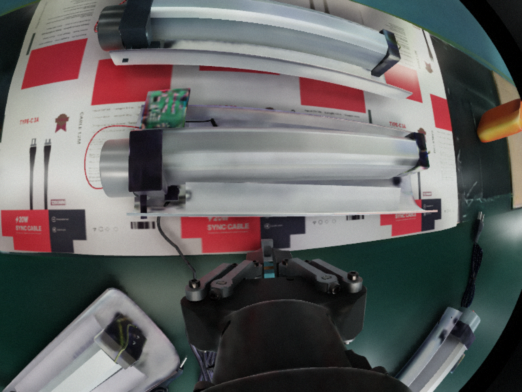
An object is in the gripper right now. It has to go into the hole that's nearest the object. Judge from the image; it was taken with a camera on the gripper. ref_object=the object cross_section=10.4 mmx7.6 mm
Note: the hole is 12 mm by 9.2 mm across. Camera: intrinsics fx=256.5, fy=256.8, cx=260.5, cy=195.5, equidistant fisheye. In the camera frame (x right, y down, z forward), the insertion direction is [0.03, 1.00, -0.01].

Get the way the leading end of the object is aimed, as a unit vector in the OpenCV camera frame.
[0.03, 1.00, 0.07]
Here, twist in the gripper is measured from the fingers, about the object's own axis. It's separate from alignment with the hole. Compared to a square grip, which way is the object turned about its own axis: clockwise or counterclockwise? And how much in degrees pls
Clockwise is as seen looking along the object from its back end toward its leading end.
Can't tell exactly from this view: somewhere between 10.0° clockwise and 32.0° counterclockwise. I'd look again from closer, or from another side.
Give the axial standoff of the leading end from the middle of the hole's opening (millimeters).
8
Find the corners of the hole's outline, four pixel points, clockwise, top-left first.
(260, 267), (273, 266), (275, 268), (262, 269)
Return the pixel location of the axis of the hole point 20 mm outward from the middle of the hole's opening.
(267, 246)
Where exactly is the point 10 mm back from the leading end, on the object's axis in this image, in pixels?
(267, 250)
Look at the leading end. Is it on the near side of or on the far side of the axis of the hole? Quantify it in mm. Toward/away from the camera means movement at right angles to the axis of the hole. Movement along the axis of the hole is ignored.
Hard to tell from this view: probably between 6 mm to the near side and 9 mm to the far side. I'd look again from closer, or from another side.
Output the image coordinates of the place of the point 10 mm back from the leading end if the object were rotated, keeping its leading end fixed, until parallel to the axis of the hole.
(267, 249)
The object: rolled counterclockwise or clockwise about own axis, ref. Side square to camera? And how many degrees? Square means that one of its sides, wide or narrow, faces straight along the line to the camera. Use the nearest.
Hard to tell from this view: somewhere between 33.0° clockwise and 8.0° counterclockwise. A closer look or another angle would help.
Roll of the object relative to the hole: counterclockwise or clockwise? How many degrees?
Unclear from this view: somewhere between 13.0° clockwise and 28.0° counterclockwise. I'd look again from closer, or from another side.
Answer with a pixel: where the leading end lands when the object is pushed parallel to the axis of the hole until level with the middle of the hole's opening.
(267, 268)
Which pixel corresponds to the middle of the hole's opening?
(267, 267)
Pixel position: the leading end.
(267, 260)
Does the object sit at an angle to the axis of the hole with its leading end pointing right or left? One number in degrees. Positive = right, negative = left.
0.2
